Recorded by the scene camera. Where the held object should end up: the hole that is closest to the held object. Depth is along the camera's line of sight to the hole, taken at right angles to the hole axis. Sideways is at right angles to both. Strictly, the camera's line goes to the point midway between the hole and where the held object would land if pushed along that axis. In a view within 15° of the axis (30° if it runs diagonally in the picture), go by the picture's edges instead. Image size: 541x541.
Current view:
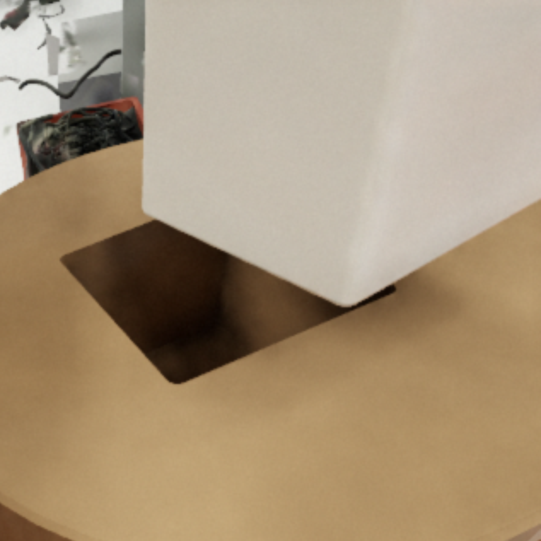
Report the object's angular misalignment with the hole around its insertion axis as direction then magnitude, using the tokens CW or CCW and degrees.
CCW 7
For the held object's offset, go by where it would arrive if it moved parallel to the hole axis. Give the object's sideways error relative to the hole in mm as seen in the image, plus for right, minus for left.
+13.5 mm
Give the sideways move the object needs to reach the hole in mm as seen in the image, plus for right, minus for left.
-13.5 mm
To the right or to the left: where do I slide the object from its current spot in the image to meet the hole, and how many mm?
To the left, 13.5 mm
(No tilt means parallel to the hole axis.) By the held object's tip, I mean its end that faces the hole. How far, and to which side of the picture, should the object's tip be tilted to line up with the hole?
3° to the left
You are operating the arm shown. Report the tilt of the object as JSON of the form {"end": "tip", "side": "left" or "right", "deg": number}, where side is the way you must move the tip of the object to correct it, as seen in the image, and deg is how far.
{"end": "tip", "side": "left", "deg": 3}
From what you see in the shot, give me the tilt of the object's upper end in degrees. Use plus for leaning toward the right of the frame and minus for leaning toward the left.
-3°
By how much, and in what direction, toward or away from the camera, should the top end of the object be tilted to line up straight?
3° toward the camera
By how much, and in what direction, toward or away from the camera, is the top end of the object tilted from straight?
3° away from the camera
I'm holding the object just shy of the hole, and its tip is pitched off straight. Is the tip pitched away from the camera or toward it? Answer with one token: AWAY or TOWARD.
TOWARD
